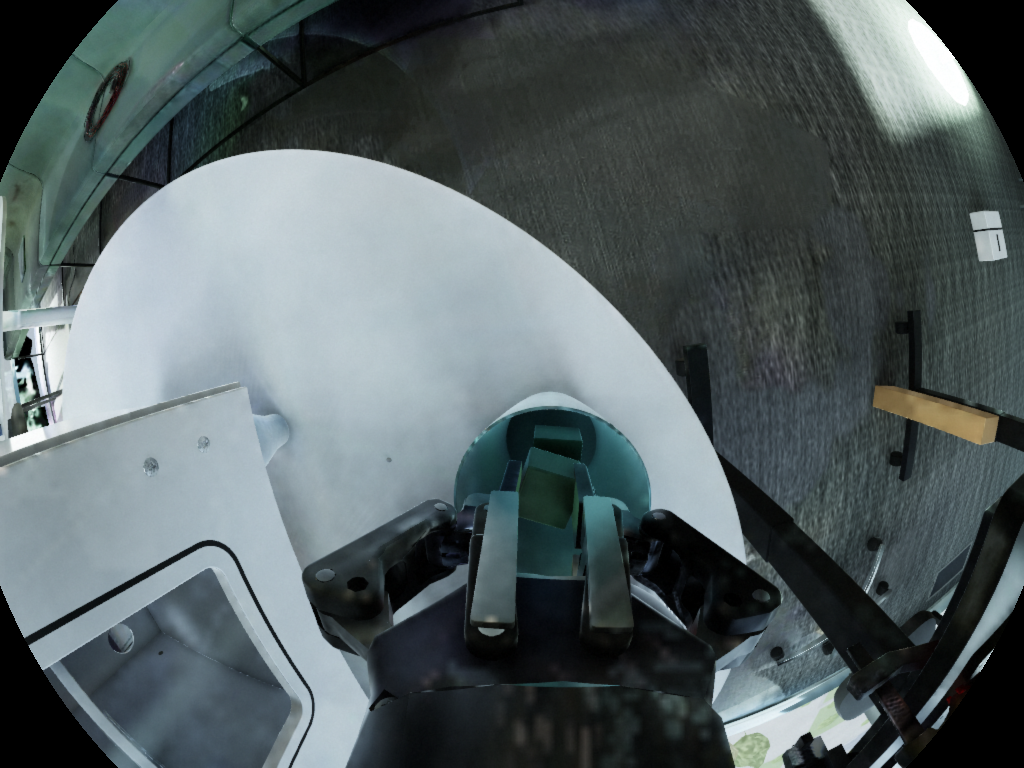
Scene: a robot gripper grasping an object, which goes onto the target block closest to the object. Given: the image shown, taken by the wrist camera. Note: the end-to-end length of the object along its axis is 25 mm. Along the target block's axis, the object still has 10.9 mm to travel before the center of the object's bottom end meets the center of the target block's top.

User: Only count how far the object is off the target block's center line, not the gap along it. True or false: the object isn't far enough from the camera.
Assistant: False
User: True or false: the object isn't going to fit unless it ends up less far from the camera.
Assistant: True
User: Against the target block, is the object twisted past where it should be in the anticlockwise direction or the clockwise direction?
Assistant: clockwise
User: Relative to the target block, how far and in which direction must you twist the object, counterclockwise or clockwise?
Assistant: Twist it 14° counterclockwise.
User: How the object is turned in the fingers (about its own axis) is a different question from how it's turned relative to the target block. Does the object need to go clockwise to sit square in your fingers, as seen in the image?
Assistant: No
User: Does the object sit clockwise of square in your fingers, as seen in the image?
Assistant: Yes
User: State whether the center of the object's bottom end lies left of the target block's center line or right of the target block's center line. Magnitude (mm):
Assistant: 4.6 mm left
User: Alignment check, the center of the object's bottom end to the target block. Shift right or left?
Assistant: Right
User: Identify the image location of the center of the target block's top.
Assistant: [556, 462]
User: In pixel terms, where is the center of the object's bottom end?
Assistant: [547, 476]
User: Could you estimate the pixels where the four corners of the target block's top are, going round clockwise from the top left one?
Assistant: [533, 437], [583, 441], [578, 486], [529, 483]
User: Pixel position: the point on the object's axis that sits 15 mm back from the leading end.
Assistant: [547, 489]
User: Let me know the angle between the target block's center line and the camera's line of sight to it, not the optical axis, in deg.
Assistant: 22
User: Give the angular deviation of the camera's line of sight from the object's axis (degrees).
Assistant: 24
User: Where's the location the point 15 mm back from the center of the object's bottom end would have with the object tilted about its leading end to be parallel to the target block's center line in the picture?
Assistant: [547, 489]
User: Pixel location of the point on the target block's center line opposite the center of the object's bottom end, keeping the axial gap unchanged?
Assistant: [556, 471]
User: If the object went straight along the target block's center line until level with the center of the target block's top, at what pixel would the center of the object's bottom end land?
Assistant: [547, 467]
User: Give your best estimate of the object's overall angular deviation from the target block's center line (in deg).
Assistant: 1
